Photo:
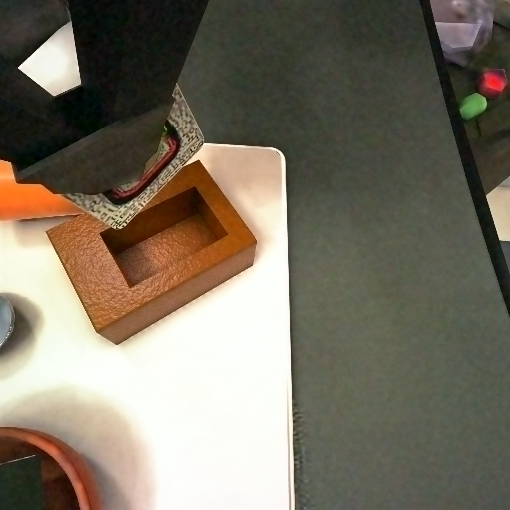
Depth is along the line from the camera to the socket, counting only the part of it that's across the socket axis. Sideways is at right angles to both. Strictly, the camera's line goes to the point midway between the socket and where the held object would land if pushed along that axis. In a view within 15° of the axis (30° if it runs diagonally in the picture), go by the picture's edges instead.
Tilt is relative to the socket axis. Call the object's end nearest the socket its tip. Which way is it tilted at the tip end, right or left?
right

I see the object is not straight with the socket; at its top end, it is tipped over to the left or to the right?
It is tipped to the left.

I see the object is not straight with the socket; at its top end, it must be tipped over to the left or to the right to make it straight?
It must be tipped to the right.

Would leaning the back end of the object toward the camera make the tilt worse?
Yes

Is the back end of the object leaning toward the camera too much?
Yes

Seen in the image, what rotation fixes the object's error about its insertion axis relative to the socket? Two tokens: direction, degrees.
clockwise 13

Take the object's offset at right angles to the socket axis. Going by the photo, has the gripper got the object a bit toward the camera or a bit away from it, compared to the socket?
A bit away from the camera, 4 mm.

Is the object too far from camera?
Yes

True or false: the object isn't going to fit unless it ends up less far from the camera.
True
